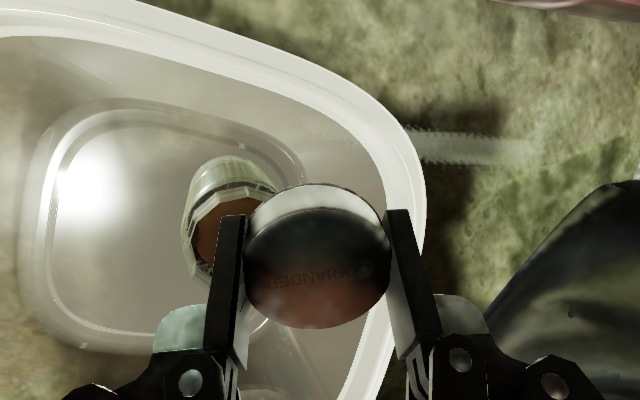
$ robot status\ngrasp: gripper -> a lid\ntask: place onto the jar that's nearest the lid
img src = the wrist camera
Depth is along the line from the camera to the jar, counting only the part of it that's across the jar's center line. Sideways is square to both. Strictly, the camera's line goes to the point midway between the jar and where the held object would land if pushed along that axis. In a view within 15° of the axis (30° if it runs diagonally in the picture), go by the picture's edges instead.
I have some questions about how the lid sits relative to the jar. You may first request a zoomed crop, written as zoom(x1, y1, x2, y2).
zoom(150, 60, 490, 400)
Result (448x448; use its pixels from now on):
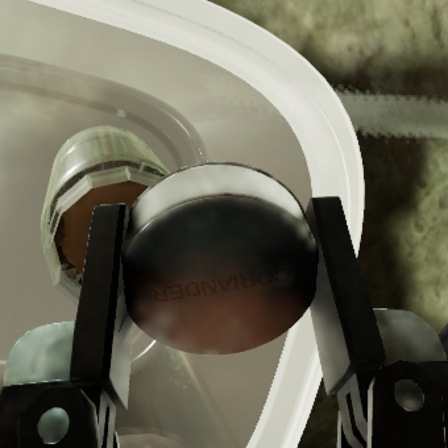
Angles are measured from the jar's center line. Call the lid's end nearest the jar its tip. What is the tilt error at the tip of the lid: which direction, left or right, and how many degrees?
Right, 17°
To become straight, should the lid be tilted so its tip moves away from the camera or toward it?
It should be tilted so its tip moves away from the camera.
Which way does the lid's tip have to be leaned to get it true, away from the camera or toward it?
Away
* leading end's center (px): [216, 244]
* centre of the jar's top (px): [125, 249]
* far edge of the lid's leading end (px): [248, 309]
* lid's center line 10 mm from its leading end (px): [219, 270]
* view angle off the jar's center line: 22°
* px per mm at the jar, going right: 4.2
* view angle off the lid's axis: 35°
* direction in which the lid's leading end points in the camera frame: [-0.07, -0.46, 0.89]
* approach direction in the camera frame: [-0.29, -0.24, 0.93]
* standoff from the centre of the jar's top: 9.6 mm
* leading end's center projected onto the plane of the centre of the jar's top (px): [206, 231]
